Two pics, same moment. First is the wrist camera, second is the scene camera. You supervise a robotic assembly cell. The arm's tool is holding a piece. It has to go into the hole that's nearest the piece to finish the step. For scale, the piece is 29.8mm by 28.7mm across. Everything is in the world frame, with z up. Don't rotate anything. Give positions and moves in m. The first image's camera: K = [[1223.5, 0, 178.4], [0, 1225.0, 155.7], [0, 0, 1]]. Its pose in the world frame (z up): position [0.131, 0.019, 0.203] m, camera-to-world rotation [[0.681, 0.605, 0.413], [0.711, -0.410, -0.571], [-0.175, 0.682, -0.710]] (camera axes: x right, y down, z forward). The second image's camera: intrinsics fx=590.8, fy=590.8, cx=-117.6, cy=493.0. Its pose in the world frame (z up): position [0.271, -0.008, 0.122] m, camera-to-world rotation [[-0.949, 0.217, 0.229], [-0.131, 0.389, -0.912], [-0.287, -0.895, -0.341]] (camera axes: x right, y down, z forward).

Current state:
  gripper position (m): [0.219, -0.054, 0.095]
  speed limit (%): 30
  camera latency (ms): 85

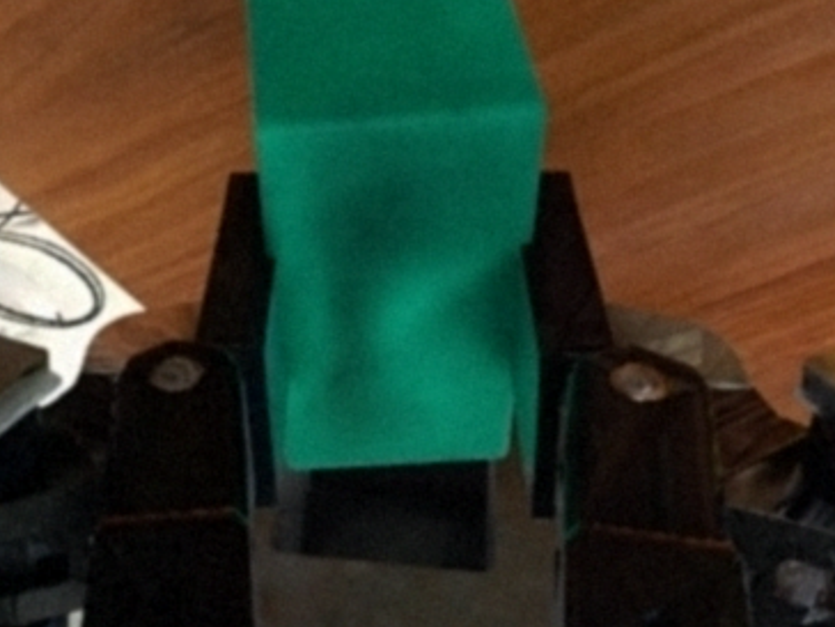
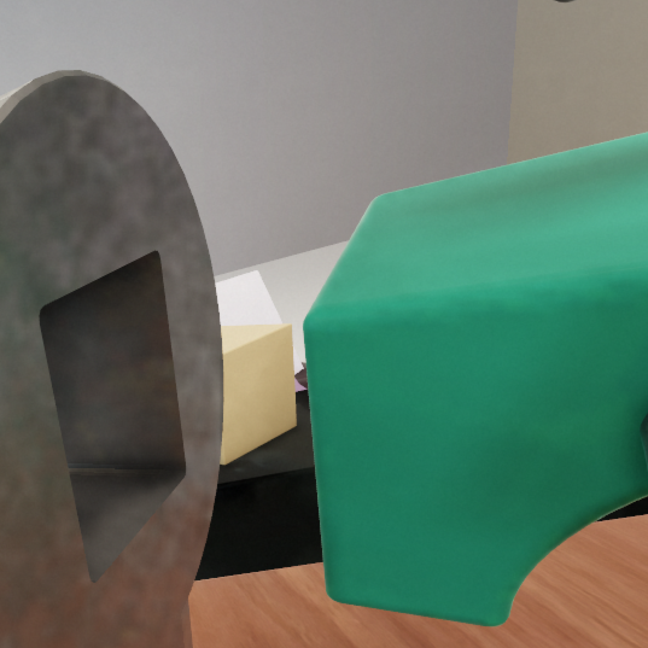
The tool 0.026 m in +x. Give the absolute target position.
[0.245, -0.054, 0.095]

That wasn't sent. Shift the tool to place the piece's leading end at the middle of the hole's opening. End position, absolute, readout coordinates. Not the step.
[0.237, -0.067, 0.095]
